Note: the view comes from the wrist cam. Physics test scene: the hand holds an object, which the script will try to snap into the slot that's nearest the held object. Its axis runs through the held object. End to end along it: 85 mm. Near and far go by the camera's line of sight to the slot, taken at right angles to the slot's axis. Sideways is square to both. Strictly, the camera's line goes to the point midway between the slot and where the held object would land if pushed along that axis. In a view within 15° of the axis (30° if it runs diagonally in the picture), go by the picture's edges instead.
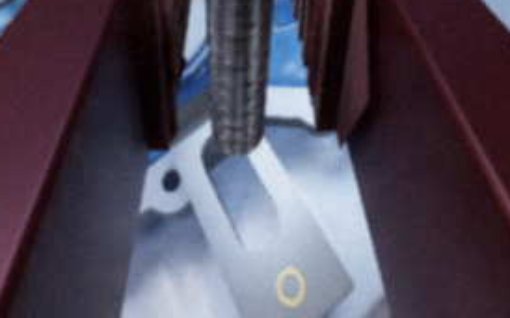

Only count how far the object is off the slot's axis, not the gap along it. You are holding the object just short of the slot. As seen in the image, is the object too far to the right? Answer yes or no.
Yes

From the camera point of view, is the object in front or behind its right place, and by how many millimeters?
In front, 17 mm

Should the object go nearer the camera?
No

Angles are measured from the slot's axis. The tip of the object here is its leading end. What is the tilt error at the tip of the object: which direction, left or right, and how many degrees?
Left, 13°

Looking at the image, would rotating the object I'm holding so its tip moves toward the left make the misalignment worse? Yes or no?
Yes

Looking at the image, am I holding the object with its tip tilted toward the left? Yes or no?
Yes
